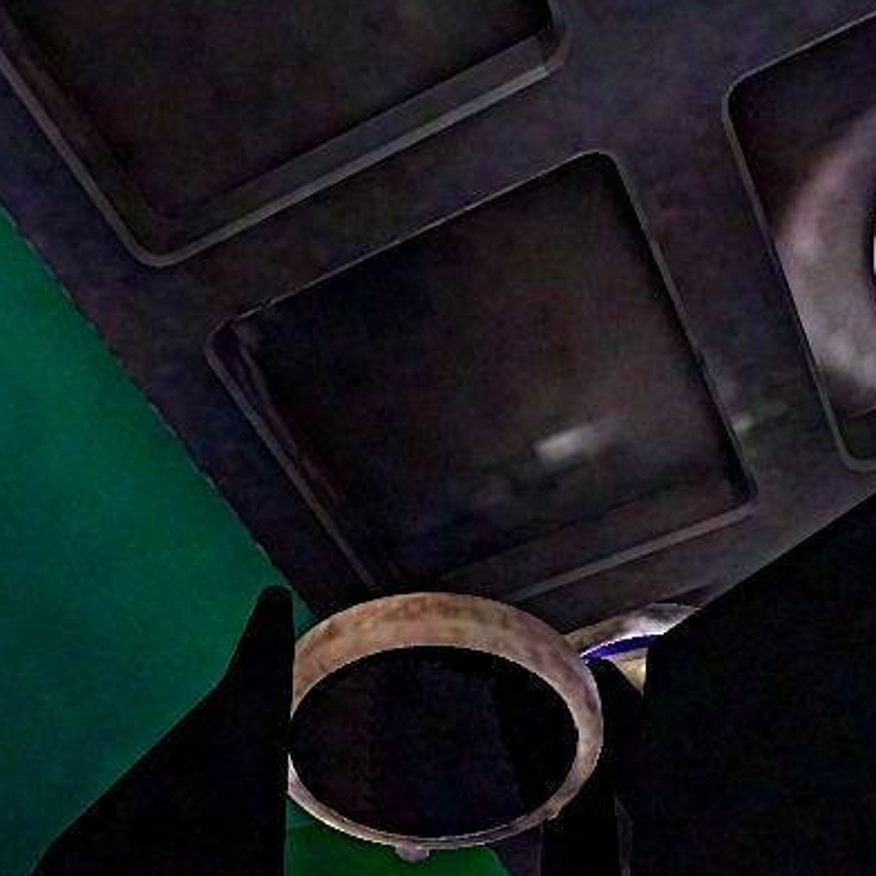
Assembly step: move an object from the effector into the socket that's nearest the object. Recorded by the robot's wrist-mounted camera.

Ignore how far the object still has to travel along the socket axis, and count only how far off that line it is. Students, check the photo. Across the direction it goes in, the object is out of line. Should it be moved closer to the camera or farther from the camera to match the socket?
Closer

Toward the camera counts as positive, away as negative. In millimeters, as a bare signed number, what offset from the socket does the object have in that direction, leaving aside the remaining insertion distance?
-21.0

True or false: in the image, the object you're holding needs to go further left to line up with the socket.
False

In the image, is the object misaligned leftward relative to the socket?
Yes

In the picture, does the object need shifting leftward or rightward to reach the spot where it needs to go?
It needs shifting rightward.
